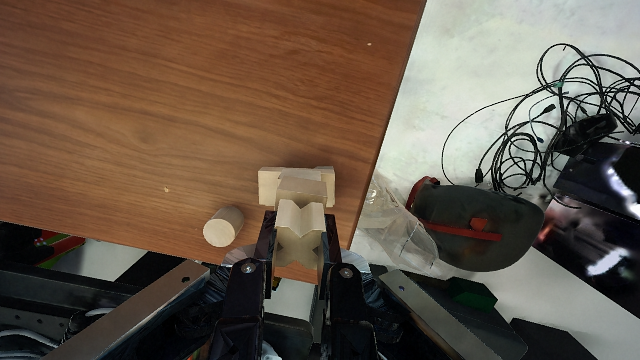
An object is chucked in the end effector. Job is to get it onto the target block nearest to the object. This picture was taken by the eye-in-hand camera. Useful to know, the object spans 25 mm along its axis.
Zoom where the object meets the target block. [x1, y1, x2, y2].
[240, 160, 360, 280]
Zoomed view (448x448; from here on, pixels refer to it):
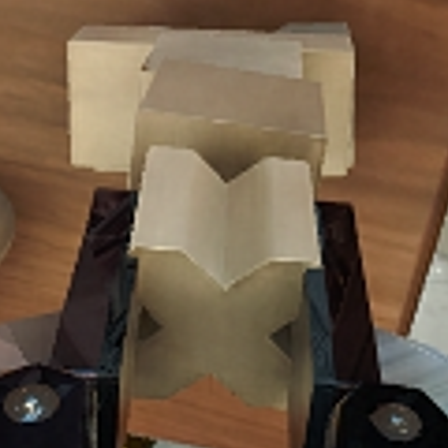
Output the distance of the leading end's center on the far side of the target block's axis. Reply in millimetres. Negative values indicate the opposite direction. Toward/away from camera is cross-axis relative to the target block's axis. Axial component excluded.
-0.1
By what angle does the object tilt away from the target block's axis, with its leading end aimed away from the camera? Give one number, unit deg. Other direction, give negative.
-8
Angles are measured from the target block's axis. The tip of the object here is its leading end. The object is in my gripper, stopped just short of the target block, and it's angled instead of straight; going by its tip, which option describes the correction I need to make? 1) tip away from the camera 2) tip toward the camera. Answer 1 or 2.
1
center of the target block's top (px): (219,210)
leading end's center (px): (220,221)
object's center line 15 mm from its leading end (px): (218,283)
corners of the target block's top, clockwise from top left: (135,107), (329,137), (298,306), (114,279)
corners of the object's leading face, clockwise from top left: (148,143), (310,160), (287,293), (135,279)
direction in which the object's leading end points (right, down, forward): [-0.05, -0.42, 0.91]
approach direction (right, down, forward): [0.00, -0.28, 0.96]
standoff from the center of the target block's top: 4.2 mm
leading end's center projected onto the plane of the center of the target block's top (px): (223,210)
